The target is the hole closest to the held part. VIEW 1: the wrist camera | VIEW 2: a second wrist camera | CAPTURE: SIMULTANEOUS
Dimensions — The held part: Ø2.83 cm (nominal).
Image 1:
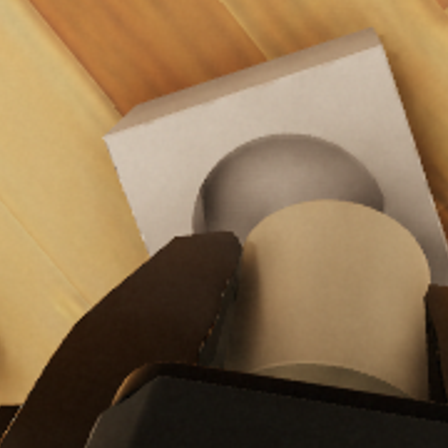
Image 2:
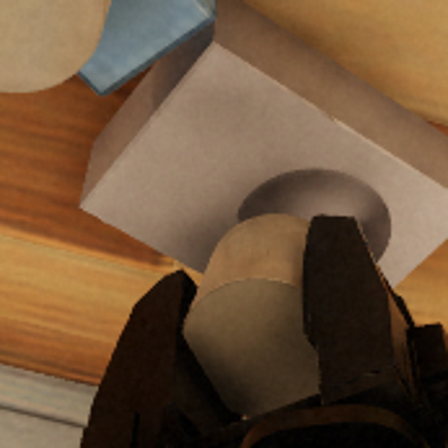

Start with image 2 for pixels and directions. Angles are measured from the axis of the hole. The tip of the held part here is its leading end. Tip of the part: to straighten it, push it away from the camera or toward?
Toward
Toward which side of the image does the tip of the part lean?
Right
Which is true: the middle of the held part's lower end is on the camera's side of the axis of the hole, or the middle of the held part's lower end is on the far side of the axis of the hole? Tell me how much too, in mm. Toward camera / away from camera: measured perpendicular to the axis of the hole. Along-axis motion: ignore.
1.7 mm to the far side
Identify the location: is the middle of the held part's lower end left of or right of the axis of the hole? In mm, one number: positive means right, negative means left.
-6.9
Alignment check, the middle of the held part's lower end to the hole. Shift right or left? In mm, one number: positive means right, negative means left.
6.9
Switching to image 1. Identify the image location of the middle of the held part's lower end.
(332, 274)
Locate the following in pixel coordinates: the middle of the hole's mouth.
(290, 228)
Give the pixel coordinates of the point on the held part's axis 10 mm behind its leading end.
(329, 325)
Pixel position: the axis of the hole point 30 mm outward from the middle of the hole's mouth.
(280, 318)
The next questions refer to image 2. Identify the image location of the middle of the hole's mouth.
(312, 232)
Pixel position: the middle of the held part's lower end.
(280, 279)
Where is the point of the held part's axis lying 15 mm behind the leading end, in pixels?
(271, 313)
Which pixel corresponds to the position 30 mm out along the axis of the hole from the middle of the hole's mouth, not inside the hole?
(319, 335)
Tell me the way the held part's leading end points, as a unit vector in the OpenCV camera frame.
[0.08, -0.27, 0.96]
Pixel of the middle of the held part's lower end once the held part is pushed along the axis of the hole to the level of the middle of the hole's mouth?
(279, 240)
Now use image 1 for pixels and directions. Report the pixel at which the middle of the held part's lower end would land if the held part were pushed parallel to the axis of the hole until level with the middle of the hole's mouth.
(331, 242)
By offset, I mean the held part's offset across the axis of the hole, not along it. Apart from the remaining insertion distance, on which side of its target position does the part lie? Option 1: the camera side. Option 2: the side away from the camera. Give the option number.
2
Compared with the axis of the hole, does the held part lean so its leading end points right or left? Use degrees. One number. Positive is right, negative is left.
3
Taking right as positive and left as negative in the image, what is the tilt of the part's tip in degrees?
3°
